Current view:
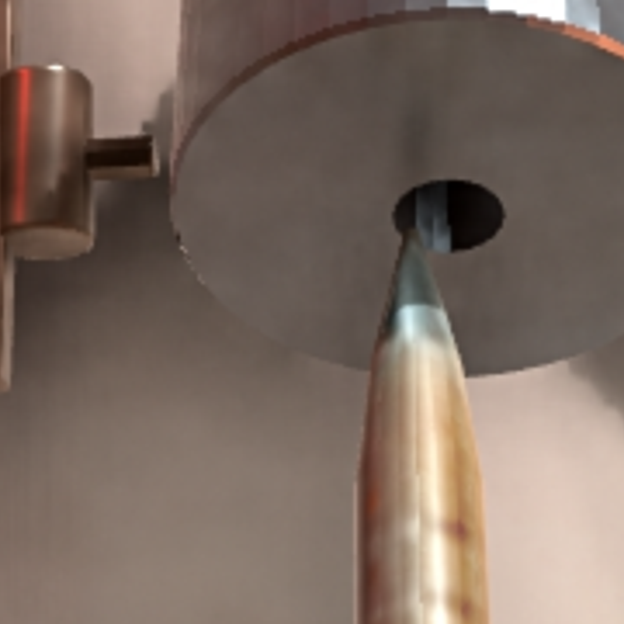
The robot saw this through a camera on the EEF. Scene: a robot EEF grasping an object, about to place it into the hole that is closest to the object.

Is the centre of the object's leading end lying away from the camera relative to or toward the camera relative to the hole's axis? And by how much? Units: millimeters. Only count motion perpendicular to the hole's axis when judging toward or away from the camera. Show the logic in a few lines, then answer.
Leading end at (411, 233), hole at (448, 216)
Gap along the axis ≈ 2.0 mm
Pushed straight in, it lands at (411, 209)
Its miss has a component of 7.4 px toward the camera
Scale that way ≈ 10.11 px/mm
Offset = 7.4 / 10.11 = 0.7 mm
Final answer: 0.7 mm toward

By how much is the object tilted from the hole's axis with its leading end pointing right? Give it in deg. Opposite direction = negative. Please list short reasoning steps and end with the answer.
Leading end at (411, 233)
20 mm back along its center line: (417, 465)
If it were straight, that would be at (414, 495)
The difference has a component of 3.4 px right
At about 17.08 px/mm, that's 3.4 / 17.08 = 0.2 mm
Its back end leans asin(0.2 / 20) = 1° that way, so its leading end points left
Final answer: -1

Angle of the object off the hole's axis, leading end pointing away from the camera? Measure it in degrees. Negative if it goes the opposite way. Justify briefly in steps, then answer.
If it were straight, the object would be seen about 50° from end-on
It's seen about 42° from end-on
Its back end leans 50 - 42 = 8° toward the camera, so its leading end points away from the camera
Final answer: 8
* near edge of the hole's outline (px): (448, 179)
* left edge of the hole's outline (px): (392, 217)
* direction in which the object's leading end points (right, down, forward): [-0.01, -0.75, 0.66]
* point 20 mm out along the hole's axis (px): (454, 473)
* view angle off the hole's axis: 50 degrees
